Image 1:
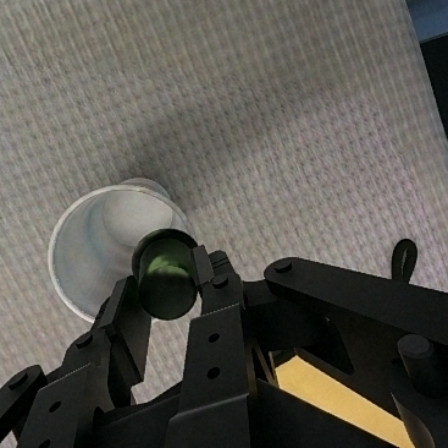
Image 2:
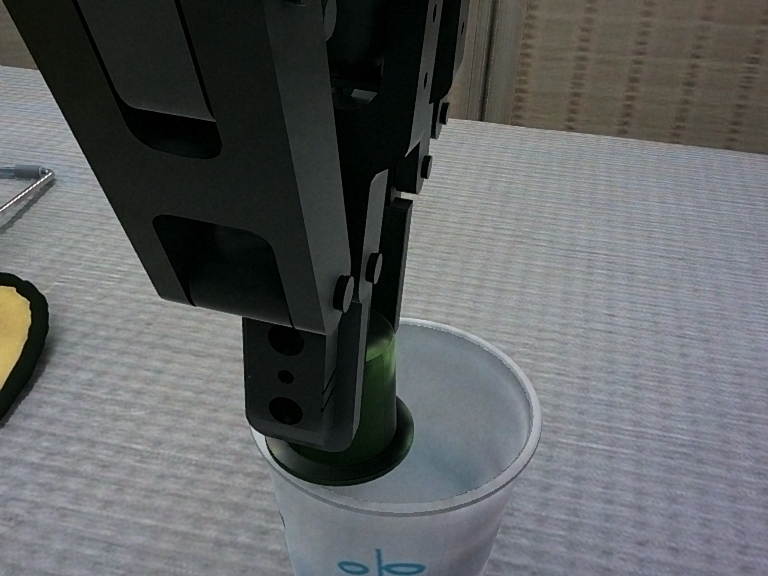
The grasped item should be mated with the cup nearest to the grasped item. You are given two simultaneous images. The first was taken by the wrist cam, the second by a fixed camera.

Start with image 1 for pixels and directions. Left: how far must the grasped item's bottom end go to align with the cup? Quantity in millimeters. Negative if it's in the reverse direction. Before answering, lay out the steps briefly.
Leading end at (167, 262), cup at (124, 259)
Gap along the axis ≈ 3.9 mm
Pushed straight in, it lands at (167, 259)
Its miss has a component of 43.0 px right
Scale that way ≈ 2.04 px/mm
Offset = 43.0 / 2.04 = 21.1 mm
Final answer: 21.1
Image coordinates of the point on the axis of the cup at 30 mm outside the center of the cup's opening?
(113, 291)
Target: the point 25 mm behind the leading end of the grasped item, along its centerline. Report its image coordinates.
(168, 289)
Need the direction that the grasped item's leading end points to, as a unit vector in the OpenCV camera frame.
[-0.06, -0.09, 0.99]
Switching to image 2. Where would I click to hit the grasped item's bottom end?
(339, 430)
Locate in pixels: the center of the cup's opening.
(394, 397)
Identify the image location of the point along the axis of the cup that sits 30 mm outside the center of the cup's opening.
(400, 298)
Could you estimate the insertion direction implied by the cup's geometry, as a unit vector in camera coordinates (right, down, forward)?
[-0.04, 0.85, 0.53]
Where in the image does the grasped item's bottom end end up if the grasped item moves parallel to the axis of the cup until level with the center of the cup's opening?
(339, 443)
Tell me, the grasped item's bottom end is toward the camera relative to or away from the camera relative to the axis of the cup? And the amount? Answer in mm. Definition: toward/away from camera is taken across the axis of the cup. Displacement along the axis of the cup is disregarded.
Toward, 16.8 mm
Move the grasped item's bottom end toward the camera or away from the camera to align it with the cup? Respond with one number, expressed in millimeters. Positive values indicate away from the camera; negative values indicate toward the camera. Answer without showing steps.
16.8
